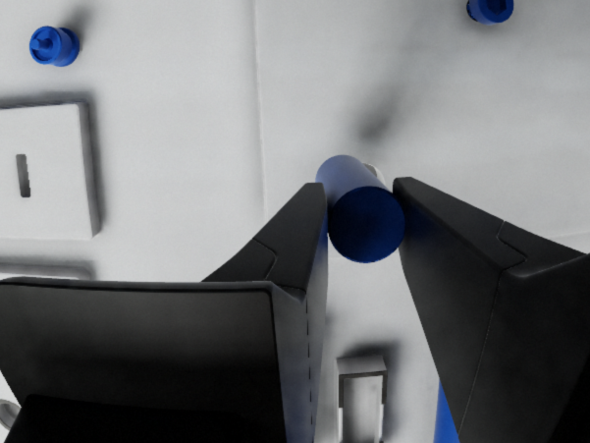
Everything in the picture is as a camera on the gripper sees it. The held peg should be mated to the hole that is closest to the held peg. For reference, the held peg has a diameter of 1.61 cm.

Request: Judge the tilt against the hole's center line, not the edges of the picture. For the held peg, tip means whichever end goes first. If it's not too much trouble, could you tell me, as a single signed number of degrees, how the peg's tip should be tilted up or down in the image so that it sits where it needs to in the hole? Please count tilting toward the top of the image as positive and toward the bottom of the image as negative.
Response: +2°

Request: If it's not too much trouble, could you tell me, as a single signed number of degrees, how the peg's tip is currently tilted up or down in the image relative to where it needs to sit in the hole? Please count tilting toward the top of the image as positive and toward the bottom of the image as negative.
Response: -2°

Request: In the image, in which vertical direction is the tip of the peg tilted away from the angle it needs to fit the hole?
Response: Down

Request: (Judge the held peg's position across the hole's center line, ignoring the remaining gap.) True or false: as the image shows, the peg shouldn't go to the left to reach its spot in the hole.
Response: True

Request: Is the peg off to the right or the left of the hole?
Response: It's off to the left.

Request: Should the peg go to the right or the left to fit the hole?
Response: It should go to the right.

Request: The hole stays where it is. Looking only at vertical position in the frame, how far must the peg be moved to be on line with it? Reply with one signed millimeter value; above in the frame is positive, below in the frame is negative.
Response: -5 mm

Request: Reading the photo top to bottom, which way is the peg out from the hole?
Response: Toward the top

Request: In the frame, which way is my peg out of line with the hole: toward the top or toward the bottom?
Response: top
